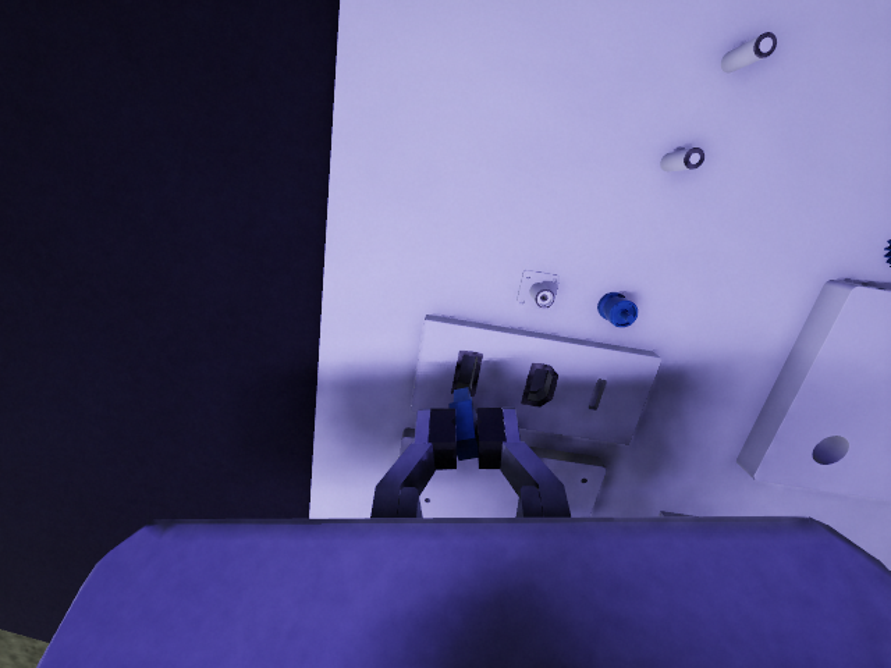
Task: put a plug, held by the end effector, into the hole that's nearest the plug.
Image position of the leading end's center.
(466, 405)

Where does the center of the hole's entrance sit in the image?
(466, 373)

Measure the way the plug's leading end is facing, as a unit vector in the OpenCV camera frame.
[0.04, -0.45, 0.89]

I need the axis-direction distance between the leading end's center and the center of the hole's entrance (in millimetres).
24

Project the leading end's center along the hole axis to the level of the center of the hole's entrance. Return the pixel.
(464, 381)

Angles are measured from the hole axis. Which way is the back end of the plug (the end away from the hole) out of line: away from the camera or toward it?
Away from the camera

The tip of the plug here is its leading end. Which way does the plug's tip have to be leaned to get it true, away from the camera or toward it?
Away

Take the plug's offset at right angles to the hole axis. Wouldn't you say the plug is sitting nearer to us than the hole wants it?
No

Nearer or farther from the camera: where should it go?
nearer

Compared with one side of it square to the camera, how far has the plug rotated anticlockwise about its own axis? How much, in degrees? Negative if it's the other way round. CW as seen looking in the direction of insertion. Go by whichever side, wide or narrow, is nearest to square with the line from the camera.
13

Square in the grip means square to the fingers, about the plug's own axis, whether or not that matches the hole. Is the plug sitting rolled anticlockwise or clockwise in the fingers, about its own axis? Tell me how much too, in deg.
13° anticlockwise

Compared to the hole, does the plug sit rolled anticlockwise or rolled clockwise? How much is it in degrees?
24° anticlockwise

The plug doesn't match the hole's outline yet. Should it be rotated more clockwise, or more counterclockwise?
It should be rotated more clockwise.
